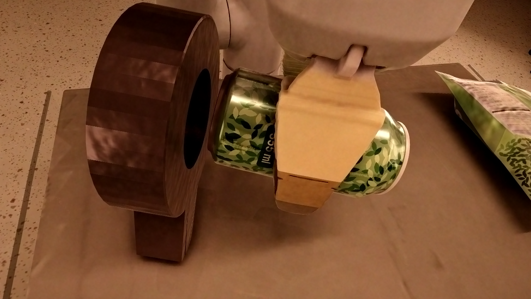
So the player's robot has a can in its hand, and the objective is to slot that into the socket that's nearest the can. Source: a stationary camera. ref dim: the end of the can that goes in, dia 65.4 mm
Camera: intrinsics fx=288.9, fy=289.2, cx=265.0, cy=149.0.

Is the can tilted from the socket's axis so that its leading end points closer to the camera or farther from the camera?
closer
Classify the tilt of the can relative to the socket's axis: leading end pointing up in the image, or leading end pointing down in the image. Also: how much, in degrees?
up, 4°
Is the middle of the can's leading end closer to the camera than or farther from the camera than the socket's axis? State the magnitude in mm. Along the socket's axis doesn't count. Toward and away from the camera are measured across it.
Hard to tell from this view: somewhere between 11 mm closer and 3 mm farther. I'd look again from closer, or from another side.
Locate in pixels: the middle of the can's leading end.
(217, 112)
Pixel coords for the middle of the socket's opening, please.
(199, 119)
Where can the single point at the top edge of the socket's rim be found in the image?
(207, 69)
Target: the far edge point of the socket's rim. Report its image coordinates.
(207, 120)
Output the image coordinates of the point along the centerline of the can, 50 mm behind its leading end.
(289, 131)
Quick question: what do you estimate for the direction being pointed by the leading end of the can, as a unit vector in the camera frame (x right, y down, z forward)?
[-0.96, -0.25, -0.11]
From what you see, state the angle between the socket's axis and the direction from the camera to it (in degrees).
78°
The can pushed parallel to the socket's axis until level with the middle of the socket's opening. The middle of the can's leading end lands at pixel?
(200, 109)
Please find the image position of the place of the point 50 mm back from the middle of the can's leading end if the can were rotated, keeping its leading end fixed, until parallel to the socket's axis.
(291, 126)
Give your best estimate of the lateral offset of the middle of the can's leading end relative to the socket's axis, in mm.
7 mm
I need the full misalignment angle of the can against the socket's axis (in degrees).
6°
